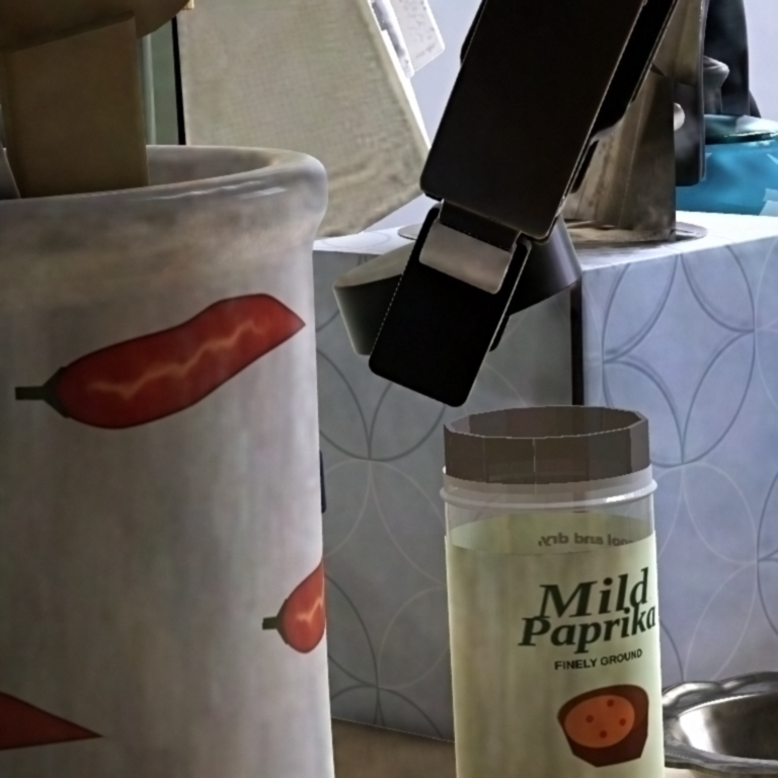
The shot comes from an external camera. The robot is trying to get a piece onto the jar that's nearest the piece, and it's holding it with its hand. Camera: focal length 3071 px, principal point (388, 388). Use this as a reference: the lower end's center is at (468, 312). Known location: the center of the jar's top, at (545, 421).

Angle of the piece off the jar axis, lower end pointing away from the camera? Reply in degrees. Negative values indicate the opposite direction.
2
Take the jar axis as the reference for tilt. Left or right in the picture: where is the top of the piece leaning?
Left
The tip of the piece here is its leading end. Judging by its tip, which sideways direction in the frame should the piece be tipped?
Left
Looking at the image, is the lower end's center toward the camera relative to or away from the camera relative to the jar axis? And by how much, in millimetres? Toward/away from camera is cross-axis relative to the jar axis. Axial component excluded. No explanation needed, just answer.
toward, 23 mm
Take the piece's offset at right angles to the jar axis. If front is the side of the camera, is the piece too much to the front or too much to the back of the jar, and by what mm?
Too much to the front, 23 mm.
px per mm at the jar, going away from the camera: 0.7
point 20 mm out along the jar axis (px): (541, 331)
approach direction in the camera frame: [0.05, 0.99, 0.15]
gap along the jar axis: 28 mm
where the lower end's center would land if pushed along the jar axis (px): (474, 441)
